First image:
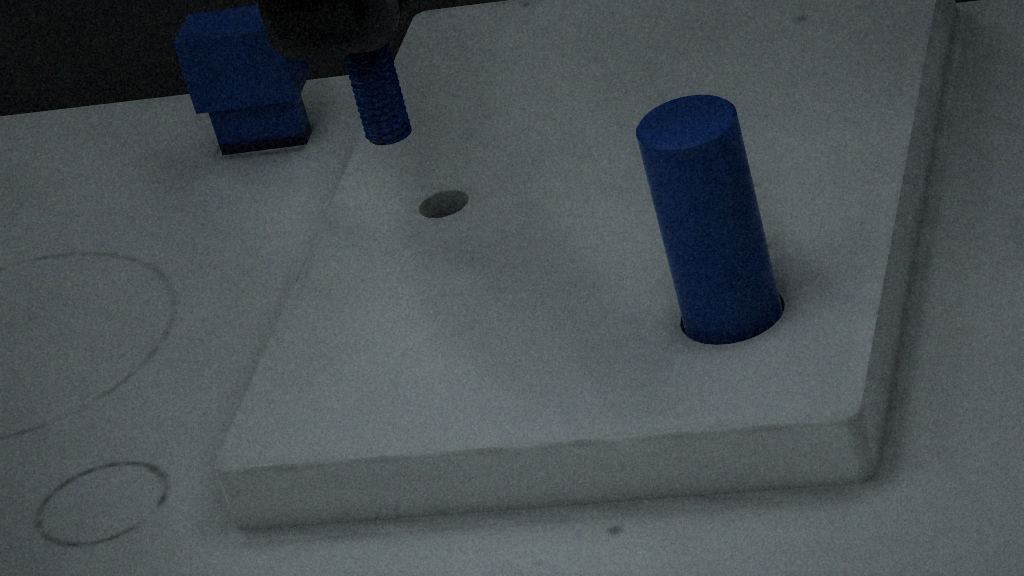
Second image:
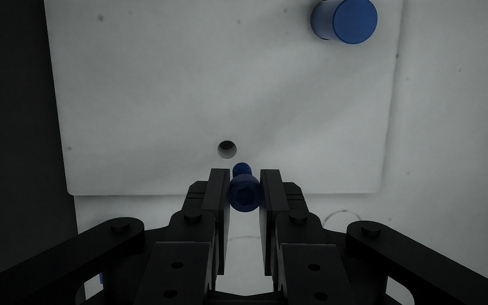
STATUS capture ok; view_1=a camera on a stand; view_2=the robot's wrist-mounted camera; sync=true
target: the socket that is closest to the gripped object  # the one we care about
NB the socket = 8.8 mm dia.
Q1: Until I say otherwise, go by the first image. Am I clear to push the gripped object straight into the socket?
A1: Not yet. Move the gripped object 5.7 mm to the right and 4.3 mm away from the viewer. Then push it straight in.
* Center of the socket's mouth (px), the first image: [443, 203]
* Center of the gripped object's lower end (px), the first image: [389, 134]
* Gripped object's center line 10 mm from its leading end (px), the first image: [374, 84]
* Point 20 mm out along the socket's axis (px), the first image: [415, 106]
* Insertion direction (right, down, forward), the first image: [0.24, 0.83, 0.51]
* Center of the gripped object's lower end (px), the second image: [241, 171]
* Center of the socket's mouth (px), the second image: [227, 149]
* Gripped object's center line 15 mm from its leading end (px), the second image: [243, 184]
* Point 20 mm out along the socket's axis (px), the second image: [227, 164]
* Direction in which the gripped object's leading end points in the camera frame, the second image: [-0.05, -0.30, 0.95]
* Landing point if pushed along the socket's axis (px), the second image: [239, 157]
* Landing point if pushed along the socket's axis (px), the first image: [416, 223]
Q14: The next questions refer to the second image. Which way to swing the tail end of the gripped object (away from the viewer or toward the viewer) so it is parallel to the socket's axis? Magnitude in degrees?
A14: 1° away
